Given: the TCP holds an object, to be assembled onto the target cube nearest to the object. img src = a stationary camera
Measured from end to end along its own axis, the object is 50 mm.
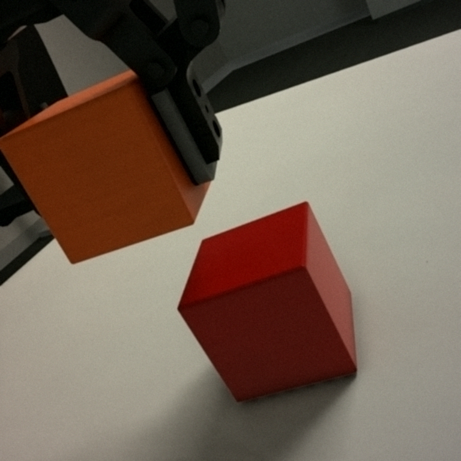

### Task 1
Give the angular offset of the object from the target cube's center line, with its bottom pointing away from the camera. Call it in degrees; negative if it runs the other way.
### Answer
0

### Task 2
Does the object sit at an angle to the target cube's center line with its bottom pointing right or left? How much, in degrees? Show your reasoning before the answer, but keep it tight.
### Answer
Bottom at (149, 215)
50 mm back along its center line: (85, 95)
If it were straight, that would be at (77, 99)
The difference has a component of 9.1 px right
At about 2.86 px/mm, that's 9.1 / 2.86 = 3.2 mm
Its top leans asin(3.2 / 50) = 4° that way, so its bottom points left
Answer: Left, 4°

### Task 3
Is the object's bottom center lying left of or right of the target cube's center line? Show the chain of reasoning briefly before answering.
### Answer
Bottom at (149, 215), target cube at (245, 250)
Gap along the axis ≈ 26.5 mm
Pushed straight on, it lands at (181, 269)
Its miss has a component of 64.4 px left
Scale that way ≈ 2.55 px/mm
Offset = 64.4 / 2.55 = 25.3 mm
Answer: Left

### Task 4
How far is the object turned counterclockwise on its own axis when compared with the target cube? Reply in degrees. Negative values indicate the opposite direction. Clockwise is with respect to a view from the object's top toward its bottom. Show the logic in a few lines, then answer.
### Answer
Across its bottom, its midline runs from (94, 234) to (207, 195)
Matched to the target cube, that would run from (95, 233) to (207, 196)
So it's rolled about 2° counterclockwise
Answer: +2

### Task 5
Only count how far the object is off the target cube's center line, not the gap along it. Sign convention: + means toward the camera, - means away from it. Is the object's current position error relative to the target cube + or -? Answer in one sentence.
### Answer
The error is -.

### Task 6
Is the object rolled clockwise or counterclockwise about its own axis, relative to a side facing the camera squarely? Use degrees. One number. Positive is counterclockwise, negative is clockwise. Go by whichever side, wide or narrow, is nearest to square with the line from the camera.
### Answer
-25

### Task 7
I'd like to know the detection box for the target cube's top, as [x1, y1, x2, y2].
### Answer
[175, 199, 307, 308]

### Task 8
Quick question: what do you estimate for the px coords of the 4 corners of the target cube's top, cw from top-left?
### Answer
(201, 239), (307, 199), (304, 265), (175, 308)

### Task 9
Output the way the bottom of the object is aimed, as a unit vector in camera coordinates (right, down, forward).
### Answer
[0.39, 0.84, 0.38]
